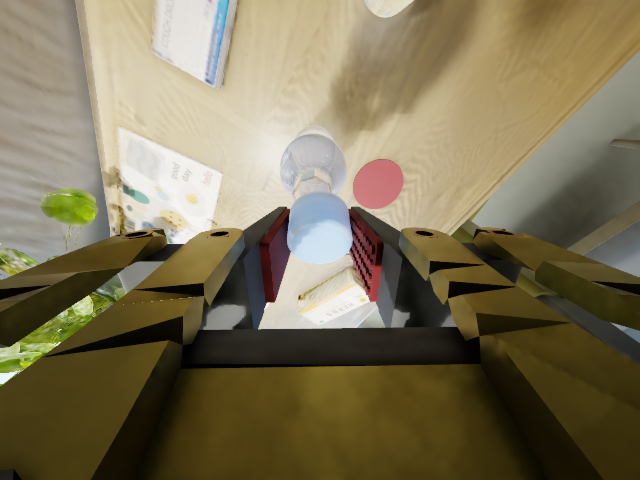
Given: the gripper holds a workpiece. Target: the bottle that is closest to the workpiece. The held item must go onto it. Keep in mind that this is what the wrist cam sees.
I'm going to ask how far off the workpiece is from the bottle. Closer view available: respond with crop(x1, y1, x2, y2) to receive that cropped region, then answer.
crop(260, 160, 390, 290)
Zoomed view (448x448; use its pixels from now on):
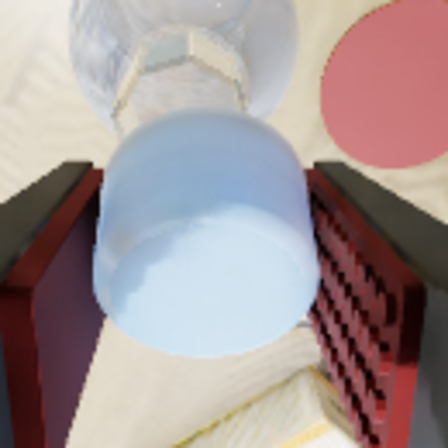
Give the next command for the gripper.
Swing the workpiece's tail end 13° nearer to the camera, pivoting on its leading end. Move the workpiece 3.7 mm to the left and 1.9 mm nearer to the camera. Then push it straight on.
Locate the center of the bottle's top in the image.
[182, 126]
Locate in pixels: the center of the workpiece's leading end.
[204, 190]
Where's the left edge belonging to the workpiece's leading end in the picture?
[103, 190]
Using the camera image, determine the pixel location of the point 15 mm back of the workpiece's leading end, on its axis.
[205, 257]
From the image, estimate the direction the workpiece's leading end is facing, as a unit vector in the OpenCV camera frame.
[-0.02, -0.73, 0.68]
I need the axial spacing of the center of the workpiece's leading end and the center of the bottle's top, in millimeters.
23.1 mm
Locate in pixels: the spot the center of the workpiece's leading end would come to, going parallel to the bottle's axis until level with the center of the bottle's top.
[202, 136]
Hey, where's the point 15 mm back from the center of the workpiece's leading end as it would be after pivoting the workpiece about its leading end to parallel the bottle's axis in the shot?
[206, 237]
